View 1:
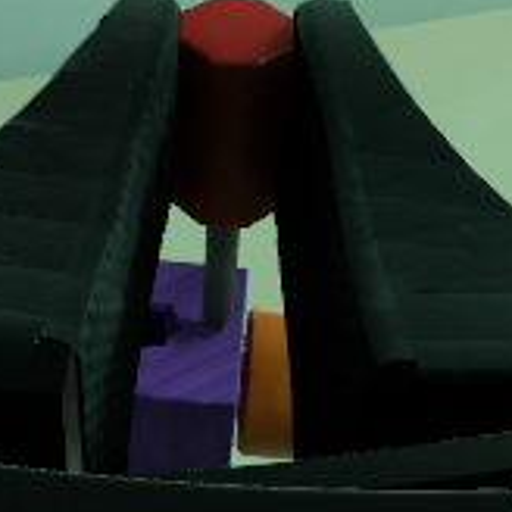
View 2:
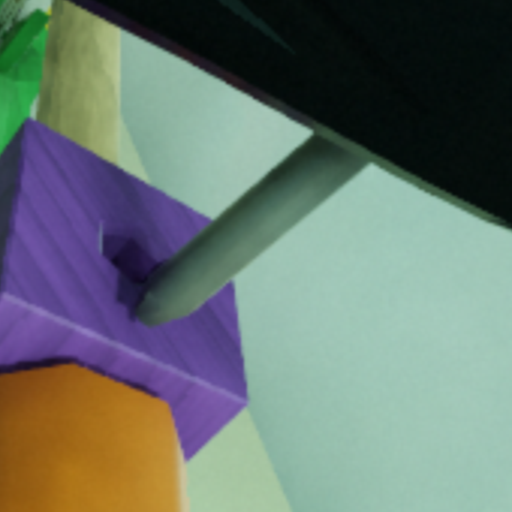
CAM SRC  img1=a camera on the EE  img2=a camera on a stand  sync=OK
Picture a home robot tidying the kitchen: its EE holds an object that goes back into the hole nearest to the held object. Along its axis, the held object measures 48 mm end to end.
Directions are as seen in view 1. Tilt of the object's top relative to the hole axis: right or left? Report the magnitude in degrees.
0°
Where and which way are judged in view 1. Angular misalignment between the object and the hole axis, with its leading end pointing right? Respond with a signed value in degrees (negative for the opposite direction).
0
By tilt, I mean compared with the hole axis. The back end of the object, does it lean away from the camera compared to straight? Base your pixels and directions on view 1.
Yes
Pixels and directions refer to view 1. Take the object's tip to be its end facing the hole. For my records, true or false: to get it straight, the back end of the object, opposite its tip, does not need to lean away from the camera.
True
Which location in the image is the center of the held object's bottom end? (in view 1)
[216, 327]
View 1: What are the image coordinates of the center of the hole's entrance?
[151, 324]
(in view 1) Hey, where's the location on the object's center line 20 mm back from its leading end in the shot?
[223, 218]
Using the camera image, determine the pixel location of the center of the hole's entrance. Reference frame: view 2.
[136, 253]
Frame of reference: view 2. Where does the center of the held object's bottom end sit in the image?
[142, 317]
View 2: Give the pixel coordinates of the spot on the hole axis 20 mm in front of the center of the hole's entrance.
[284, 82]
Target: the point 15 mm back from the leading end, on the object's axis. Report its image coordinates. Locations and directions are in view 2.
[281, 199]
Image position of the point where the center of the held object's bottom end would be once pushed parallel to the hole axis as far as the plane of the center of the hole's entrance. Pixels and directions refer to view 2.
[138, 322]
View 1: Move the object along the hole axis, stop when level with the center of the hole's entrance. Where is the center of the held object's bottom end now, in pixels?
[216, 330]
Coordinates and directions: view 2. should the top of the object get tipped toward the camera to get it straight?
yes
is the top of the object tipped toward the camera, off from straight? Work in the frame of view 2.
no
